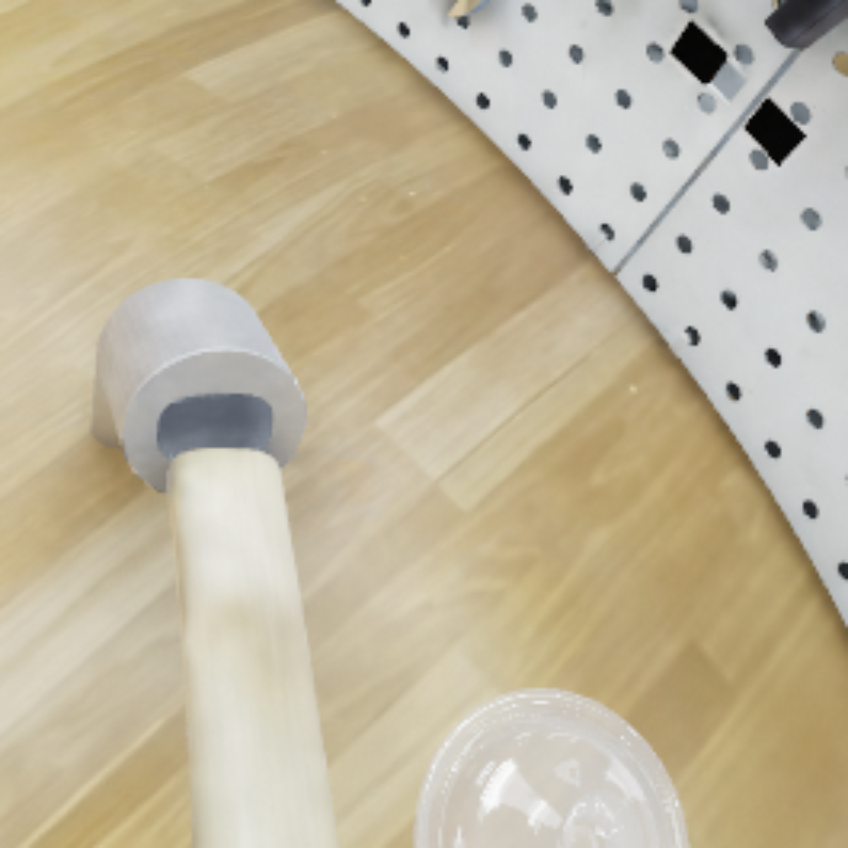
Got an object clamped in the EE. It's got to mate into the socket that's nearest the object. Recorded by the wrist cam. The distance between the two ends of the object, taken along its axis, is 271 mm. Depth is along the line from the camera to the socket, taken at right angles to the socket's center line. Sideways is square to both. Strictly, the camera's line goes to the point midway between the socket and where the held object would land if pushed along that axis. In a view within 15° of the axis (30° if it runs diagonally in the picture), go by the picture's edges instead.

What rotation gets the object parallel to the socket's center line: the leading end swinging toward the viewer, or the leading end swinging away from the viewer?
Away
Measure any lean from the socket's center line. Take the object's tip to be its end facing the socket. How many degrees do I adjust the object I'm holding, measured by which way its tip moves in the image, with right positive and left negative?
-10°
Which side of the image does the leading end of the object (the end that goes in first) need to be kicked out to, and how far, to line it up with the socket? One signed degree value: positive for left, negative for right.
10°
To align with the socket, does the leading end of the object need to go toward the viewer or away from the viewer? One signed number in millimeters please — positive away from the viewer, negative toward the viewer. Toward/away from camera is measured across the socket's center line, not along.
-12
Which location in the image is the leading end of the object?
(222, 473)
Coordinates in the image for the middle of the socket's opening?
(215, 429)
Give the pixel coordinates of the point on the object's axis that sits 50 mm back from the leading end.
(243, 635)
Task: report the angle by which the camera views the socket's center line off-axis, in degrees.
36°
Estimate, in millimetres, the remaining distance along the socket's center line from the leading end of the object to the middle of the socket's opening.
2 mm
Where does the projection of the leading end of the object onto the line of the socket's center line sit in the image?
(218, 434)
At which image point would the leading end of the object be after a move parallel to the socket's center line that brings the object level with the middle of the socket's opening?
(220, 468)
